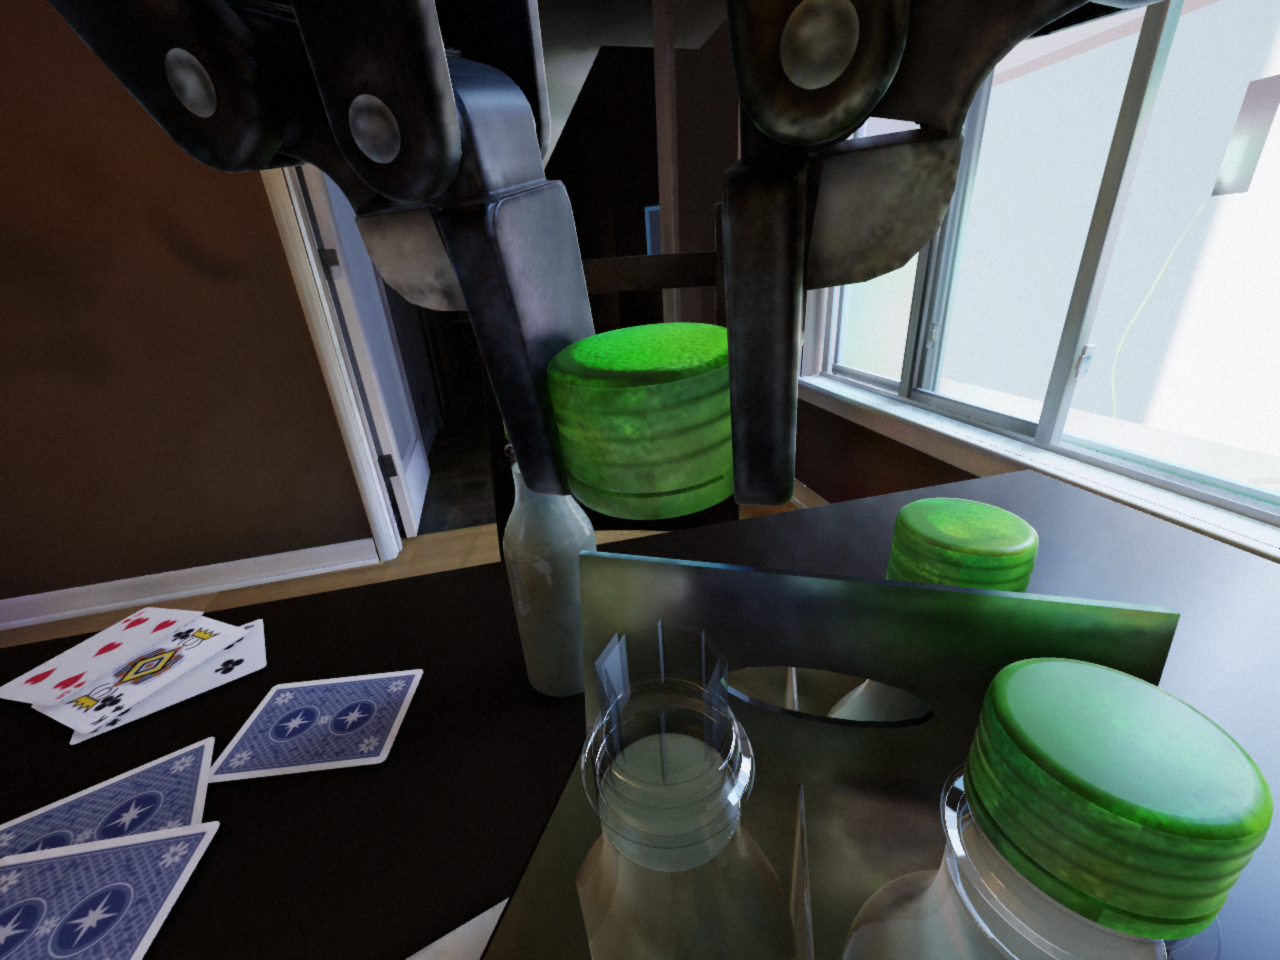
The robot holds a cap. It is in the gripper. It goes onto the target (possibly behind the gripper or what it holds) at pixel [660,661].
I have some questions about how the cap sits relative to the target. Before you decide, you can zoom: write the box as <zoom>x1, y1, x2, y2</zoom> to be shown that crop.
<zoom>240, 280, 840, 880</zoom>
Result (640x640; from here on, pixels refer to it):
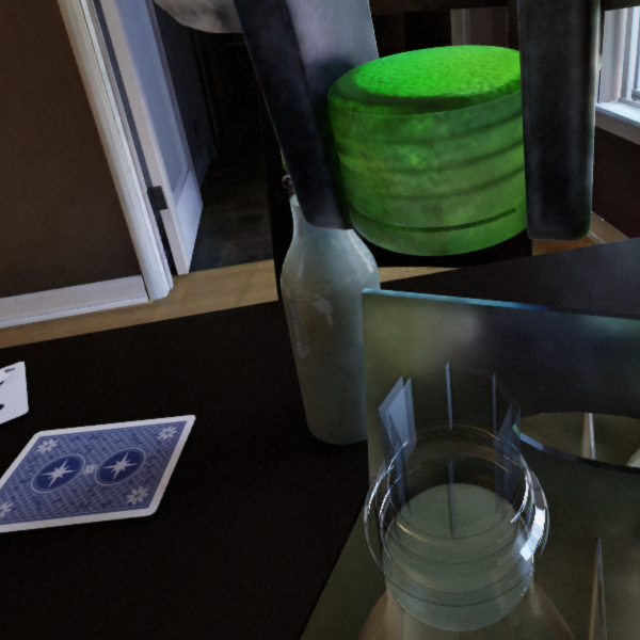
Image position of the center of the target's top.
(448, 407)
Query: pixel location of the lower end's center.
(446, 201)
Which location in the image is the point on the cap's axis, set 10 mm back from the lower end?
(438, 131)
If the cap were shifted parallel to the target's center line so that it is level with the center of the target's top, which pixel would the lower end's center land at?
(456, 379)
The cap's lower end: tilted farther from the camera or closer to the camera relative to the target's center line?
farther
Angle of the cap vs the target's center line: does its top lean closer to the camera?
yes
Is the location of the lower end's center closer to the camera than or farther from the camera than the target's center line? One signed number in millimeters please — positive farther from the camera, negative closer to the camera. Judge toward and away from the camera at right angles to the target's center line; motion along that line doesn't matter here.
5.8
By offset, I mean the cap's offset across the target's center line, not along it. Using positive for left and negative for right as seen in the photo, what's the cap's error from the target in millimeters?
-1.5 mm
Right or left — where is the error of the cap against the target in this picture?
Right
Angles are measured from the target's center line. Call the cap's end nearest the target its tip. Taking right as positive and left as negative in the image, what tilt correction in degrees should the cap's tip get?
-3°
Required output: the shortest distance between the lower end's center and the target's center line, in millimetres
6.0
